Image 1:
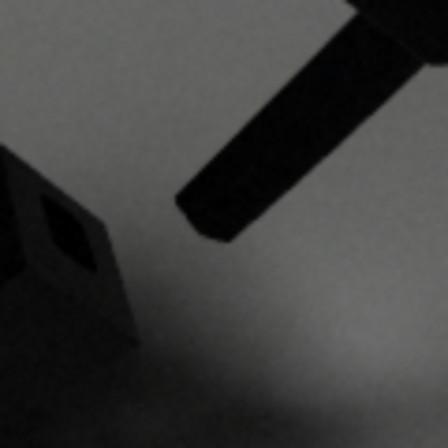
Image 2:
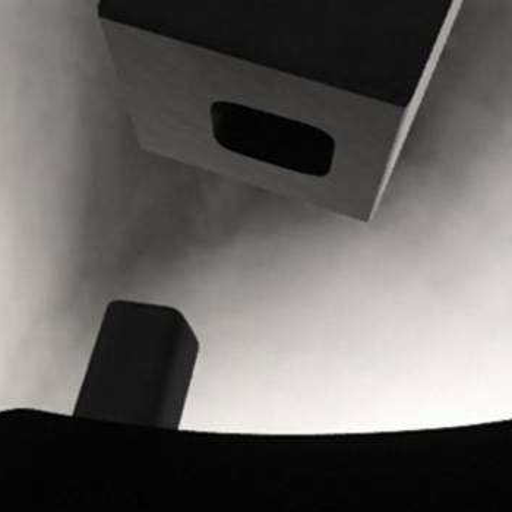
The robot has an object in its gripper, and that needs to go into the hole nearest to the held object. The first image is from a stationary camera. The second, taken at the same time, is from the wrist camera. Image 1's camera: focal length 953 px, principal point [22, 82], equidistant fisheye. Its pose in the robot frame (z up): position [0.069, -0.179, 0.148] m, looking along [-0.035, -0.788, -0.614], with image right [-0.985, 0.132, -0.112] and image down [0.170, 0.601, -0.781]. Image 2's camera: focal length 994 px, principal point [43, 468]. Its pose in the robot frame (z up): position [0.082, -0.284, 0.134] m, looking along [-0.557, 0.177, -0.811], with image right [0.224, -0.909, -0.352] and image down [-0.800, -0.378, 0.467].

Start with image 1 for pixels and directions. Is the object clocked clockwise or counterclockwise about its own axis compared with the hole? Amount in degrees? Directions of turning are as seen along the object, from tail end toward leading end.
Counterclockwise, 13°
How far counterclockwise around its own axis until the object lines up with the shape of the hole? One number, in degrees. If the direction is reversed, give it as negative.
-13
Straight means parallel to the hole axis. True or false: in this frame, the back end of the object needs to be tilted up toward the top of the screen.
False
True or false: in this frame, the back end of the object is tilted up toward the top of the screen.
True
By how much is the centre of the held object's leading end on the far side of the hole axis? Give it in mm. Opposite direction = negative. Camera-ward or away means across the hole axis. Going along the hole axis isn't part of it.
3.2
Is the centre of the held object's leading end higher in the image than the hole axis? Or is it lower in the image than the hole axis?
Lower
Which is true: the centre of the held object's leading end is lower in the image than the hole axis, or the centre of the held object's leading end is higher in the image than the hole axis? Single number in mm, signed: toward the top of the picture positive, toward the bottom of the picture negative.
-9.3
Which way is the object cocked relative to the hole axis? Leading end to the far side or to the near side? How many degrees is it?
0°
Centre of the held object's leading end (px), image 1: [199, 223]
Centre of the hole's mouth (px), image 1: [69, 233]
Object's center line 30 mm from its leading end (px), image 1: [347, 81]
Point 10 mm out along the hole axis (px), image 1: [122, 198]
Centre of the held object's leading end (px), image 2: [157, 318]
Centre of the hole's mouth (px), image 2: [271, 140]
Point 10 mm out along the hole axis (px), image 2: [227, 245]
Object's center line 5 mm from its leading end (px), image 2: [143, 365]
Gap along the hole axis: 16.8 mm
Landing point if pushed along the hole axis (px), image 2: [223, 158]
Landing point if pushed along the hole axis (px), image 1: [108, 281]
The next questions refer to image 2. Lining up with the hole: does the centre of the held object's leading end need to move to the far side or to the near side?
Near side
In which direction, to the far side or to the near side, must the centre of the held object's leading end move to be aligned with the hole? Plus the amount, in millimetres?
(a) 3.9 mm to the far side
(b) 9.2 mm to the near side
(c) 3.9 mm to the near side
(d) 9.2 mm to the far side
b
